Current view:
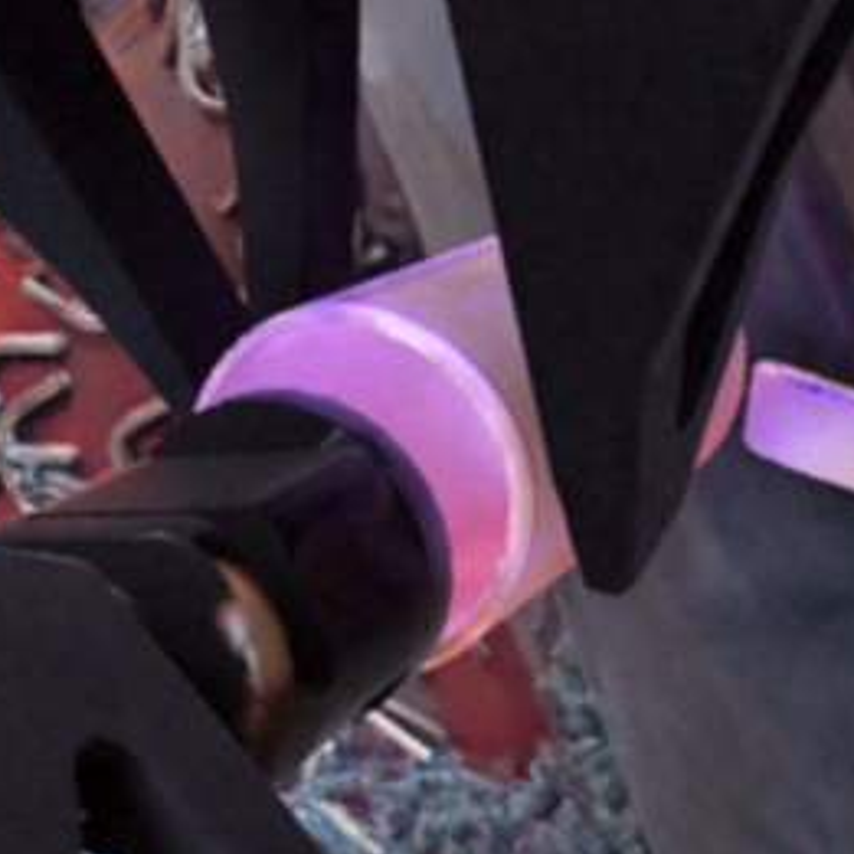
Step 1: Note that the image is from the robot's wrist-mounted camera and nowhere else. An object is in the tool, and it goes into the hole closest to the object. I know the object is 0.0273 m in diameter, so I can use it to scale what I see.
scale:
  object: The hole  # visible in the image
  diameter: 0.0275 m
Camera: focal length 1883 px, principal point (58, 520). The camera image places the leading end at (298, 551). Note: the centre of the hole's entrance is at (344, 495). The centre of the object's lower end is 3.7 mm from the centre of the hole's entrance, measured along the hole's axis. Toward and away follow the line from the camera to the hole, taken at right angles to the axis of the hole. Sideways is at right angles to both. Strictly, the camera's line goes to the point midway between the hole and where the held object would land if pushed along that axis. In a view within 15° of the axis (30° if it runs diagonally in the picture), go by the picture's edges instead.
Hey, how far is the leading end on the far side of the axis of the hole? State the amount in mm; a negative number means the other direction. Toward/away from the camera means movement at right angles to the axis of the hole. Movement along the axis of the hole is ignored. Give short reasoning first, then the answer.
Leading end at (298, 551), hole at (344, 495)
Gap along the axis ≈ 3.7 mm
Pushed straight in, it lands at (319, 538)
Its miss has a component of 42.8 px away from the camera
Scale that way ≈ 10.48 px/mm
Offset = 42.8 / 10.48 = 4.1 mm
Final answer: 4.1
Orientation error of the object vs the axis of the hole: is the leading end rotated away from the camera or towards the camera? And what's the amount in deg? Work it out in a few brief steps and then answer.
If it were straight, the object would be seen about 33° from end-on
It's seen about 32° from end-on
Its rear end leans 33 - 32 = 1° towards the camera, so its leading end points away from the camera
Final answer: Away, 1°
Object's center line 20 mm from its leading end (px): (172, 629)
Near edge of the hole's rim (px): (482, 418)
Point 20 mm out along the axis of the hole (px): (219, 563)
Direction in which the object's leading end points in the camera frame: [0.56, -0.27, 0.79]
